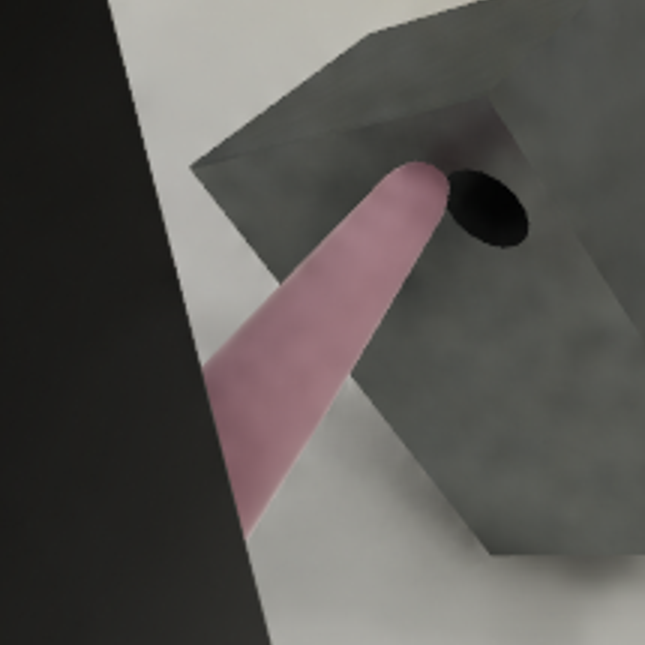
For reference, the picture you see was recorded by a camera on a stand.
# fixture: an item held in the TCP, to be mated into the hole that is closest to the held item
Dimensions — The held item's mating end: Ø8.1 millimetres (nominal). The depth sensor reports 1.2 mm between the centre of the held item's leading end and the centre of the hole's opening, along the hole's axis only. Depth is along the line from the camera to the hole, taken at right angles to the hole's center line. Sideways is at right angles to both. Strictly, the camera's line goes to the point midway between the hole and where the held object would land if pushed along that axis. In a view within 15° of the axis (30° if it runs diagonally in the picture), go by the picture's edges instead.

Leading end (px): [429, 175]
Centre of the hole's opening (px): [485, 209]
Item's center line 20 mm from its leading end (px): [302, 341]
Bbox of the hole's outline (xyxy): [441, 169, 529, 247]
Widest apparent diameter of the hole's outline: 99 px
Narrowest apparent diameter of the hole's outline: 60 px
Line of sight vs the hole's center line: 54°
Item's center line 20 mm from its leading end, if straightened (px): [257, 337]
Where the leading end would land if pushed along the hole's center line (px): [438, 167]
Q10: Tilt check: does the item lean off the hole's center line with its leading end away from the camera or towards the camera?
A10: Away
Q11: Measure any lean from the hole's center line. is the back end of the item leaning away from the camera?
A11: no
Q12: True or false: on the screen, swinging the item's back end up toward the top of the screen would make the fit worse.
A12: False
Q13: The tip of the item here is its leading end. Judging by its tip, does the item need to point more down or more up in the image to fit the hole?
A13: down
